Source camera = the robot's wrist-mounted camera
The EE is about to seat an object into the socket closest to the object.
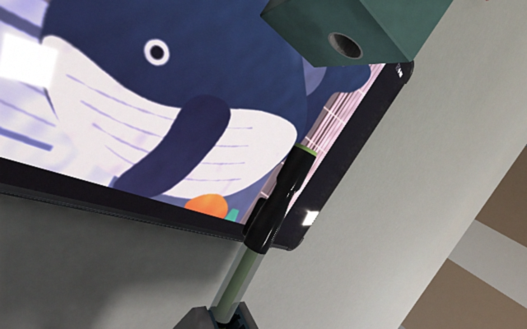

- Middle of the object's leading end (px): x=306, y=147
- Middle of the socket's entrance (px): x=345, y=46
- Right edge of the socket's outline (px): x=360, y=55
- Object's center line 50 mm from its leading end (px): x=242, y=270
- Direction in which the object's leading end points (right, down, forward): [0.46, -0.89, -0.03]
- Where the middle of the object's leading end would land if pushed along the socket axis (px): x=361, y=66
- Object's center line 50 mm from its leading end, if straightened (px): x=229, y=263
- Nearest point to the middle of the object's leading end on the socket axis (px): x=287, y=132
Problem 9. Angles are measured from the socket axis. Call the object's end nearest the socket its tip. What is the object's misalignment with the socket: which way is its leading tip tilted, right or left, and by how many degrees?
Left, 6 degrees
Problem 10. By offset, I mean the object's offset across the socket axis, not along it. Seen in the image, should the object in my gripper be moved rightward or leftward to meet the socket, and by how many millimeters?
Leftward, 8 mm
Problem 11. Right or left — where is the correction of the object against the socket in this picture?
Left
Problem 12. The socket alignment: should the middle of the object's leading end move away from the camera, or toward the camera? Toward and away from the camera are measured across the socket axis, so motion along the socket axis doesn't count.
Toward
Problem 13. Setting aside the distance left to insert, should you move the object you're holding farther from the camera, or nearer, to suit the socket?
Nearer
